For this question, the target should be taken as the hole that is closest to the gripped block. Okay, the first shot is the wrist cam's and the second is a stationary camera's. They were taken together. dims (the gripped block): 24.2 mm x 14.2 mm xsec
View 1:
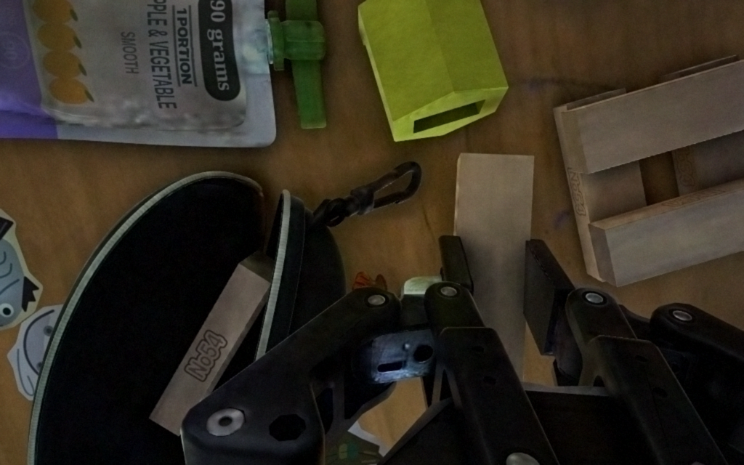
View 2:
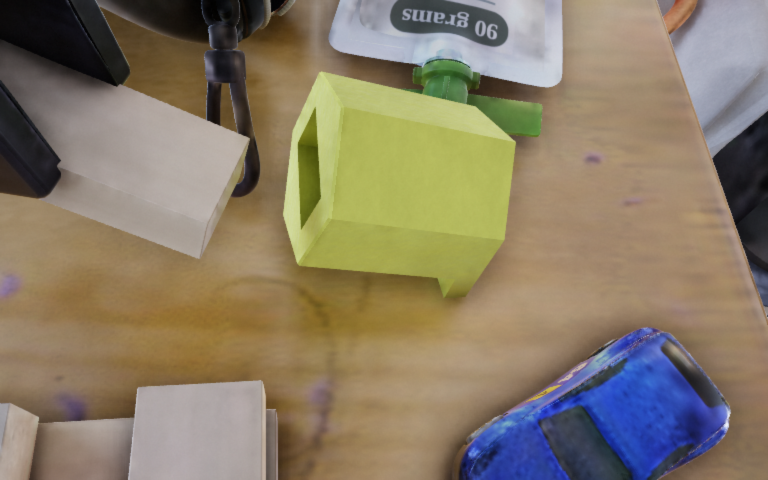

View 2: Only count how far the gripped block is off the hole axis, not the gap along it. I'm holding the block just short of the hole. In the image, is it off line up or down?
down

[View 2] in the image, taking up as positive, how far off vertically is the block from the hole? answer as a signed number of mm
-9.1 mm

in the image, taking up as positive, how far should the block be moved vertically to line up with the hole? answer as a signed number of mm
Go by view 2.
+9.1 mm

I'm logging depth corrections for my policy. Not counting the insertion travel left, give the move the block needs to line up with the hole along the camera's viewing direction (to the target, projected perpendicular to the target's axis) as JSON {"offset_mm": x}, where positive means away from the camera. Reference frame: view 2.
{"offset_mm": 6.2}

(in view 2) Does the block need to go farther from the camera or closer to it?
Farther from the camera, by 6.2 mm.

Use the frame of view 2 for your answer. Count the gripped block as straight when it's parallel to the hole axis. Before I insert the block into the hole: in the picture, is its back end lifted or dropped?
Lifted

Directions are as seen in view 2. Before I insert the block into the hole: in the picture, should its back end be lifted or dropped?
Dropped

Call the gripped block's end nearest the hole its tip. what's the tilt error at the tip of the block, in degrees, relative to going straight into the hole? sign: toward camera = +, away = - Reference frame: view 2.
+14°

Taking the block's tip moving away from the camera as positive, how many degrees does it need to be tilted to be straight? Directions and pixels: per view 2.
14°

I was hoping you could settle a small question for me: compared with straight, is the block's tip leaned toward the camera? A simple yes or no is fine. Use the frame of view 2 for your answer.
Yes
